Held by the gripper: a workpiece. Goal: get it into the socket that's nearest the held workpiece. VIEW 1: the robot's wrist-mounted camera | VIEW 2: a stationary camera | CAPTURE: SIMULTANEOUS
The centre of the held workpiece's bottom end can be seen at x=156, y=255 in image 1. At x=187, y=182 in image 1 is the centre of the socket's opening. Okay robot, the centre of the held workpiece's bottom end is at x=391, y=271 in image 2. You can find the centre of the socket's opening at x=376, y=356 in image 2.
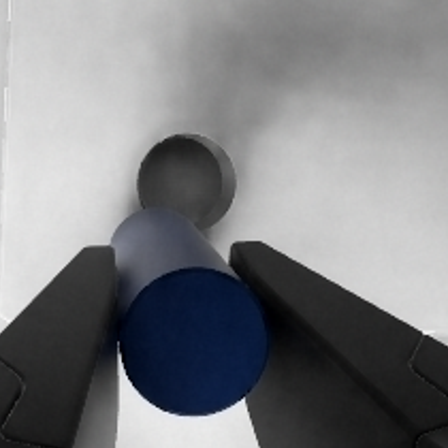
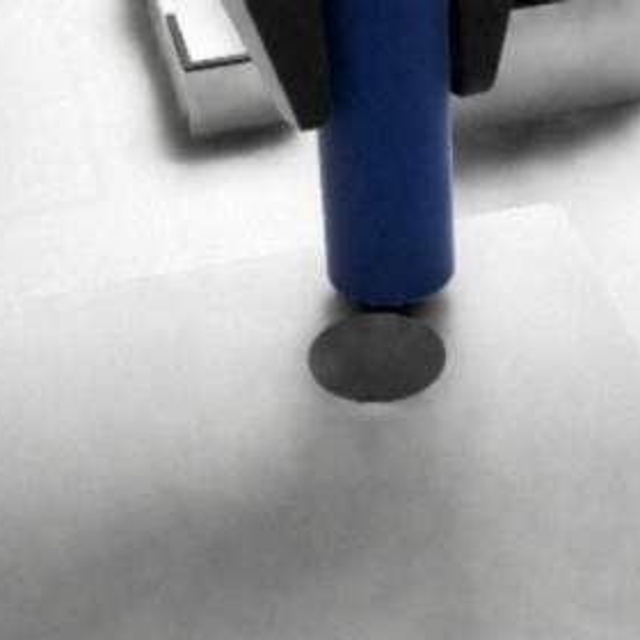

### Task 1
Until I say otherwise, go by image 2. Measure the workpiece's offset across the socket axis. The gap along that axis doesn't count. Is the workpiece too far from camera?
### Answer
Yes

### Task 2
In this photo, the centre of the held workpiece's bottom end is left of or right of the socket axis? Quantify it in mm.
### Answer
right, 2 mm

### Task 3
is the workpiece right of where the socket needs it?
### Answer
yes

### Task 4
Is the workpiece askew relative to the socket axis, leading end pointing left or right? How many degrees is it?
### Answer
right, 1°

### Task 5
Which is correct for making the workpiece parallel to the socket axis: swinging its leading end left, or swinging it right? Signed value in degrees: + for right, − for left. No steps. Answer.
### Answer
-1

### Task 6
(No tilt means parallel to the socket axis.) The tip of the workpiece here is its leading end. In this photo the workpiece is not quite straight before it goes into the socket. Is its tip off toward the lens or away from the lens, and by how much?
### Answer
Toward the lens, 4°
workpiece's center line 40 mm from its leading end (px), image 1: x=185, y=319
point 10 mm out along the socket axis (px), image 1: x=195, y=184
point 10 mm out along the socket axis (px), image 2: x=374, y=292
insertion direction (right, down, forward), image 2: [0.06, 0.73, 0.69]
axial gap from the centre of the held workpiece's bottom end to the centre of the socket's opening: 3 mm
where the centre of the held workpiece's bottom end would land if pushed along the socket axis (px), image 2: x=391, y=289
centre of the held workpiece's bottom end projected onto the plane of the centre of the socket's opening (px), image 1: x=154, y=253
